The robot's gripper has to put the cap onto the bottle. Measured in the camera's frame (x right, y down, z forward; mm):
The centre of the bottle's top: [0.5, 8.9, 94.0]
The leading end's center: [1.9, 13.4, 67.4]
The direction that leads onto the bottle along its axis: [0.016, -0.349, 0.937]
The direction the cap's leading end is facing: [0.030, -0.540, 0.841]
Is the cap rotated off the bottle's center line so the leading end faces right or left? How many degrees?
right, 0.9°
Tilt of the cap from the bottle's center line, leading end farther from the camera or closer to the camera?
closer
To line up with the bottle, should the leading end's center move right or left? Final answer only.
left
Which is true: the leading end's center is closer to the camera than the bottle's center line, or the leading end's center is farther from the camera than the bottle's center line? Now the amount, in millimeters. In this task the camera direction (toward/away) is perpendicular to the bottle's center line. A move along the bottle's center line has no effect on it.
closer, 5.1 mm
